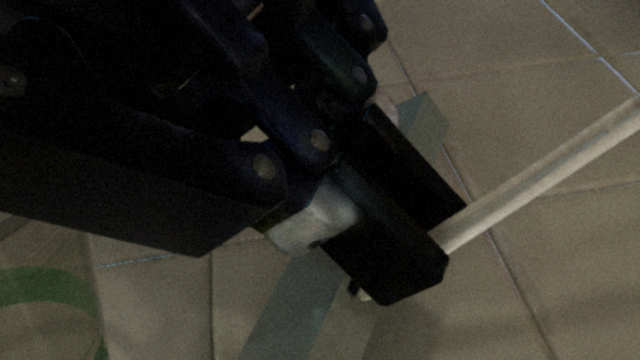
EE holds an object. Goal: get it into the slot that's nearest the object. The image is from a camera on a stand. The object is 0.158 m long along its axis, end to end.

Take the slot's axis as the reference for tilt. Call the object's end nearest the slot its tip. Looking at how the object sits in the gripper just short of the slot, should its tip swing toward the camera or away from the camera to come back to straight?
Its tip should swing 8.3° toward the camera.

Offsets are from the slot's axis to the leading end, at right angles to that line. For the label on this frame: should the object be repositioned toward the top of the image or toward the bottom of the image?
Top

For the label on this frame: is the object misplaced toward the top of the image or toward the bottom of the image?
Bottom

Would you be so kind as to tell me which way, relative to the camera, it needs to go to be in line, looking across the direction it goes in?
Away from the camera

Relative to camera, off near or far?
Near

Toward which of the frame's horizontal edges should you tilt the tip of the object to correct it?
Toward the top edge

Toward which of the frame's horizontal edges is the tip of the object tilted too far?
Toward the bottom edge
